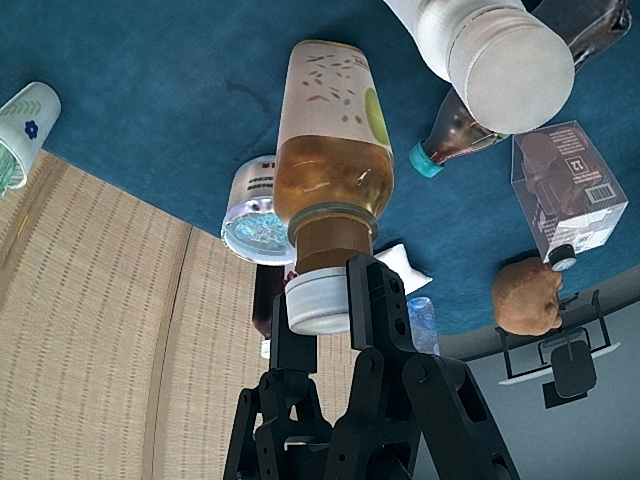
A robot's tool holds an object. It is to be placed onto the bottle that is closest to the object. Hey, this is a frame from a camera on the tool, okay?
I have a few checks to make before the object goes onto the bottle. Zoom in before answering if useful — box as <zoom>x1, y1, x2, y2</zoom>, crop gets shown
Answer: <zoom>270, 190, 420, 340</zoom>
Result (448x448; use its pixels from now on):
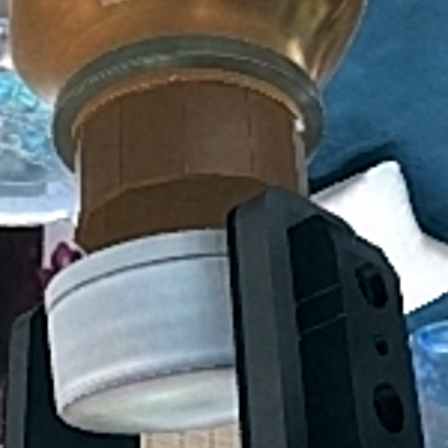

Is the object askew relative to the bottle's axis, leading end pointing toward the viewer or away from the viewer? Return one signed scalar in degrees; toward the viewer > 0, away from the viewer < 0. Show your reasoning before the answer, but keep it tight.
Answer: If it were straight, the object would be seen about 65° from end-on
It's seen about 70° from end-on
Its back end leans 70 - 65 = 5° away from the viewer, so its leading end points toward the viewer
Final answer: 5

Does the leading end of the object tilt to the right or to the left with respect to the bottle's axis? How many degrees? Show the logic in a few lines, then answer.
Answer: Leading end at (181, 284)
10 mm back along its center line: (189, 347)
If it were straight, that would be at (183, 346)
The difference has a component of 6.7 px to the right
At about 6.86 px/mm, that's 6.7 / 6.86 = 1.0 mm
Its back end leans asin(1.0 / 10) = 6° that way, so its leading end points to the left
Final answer: left, 6°

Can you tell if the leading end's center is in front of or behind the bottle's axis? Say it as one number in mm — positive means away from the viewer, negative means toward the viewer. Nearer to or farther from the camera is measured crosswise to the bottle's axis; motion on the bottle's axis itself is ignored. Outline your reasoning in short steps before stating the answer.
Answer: Leading end at (181, 284), bottle at (192, 234)
Gap along the axis ≈ 4.6 mm
Pushed straight on, it lands at (180, 257)
Its miss has a component of 22.3 px away from the viewer
Scale that way ≈ 3.05 px/mm
Offset = 22.3 / 3.05 = 7.3 mm
Final answer: 7.3

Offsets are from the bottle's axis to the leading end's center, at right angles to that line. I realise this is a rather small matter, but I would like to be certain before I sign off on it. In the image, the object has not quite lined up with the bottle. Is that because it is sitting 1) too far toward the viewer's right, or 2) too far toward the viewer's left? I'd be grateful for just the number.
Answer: 2

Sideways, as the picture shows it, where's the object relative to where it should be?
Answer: Too far left
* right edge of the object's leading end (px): (314, 266)
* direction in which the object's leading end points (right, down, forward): [-0.11, -0.88, 0.47]
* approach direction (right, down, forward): [-0.01, -0.84, 0.54]
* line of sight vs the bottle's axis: 62°
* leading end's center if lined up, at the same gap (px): (193, 262)
